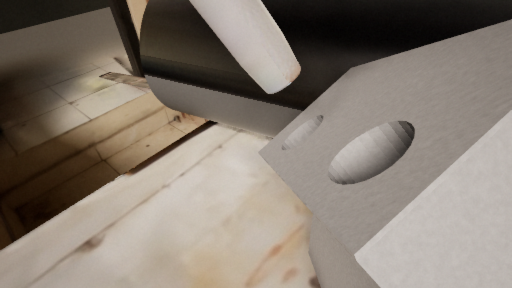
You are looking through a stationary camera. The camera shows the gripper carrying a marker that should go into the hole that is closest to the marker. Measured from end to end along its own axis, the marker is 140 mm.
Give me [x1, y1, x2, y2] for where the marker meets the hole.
[200, 0, 460, 260]
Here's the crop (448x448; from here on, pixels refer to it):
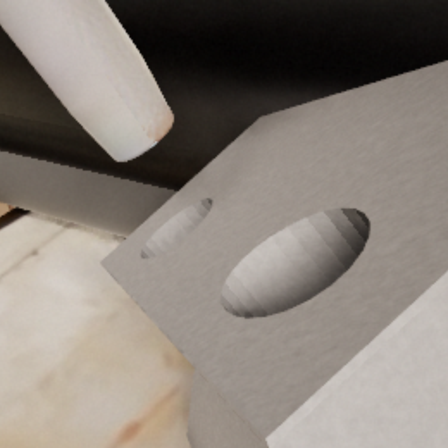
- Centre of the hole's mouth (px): [174, 229]
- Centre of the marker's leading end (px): [145, 142]
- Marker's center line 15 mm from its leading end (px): [93, 72]
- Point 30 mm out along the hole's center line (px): [75, 112]
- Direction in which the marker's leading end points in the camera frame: [0.61, 0.69, 0.38]
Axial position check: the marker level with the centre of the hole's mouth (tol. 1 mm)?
No
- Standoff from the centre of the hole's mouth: 1.8 cm
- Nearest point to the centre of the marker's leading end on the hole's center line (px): [117, 162]
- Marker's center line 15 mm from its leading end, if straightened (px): [89, 75]
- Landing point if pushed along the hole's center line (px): [206, 216]
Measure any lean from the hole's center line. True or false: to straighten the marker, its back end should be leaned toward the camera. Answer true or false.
false
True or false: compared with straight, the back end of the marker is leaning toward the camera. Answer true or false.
true
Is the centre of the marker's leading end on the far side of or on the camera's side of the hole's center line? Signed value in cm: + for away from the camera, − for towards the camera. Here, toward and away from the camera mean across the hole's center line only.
-0.7
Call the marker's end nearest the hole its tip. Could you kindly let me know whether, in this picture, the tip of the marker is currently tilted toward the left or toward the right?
The tip is tilted toward the left.
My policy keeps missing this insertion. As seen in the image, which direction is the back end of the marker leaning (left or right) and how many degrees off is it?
Right, 2 degrees
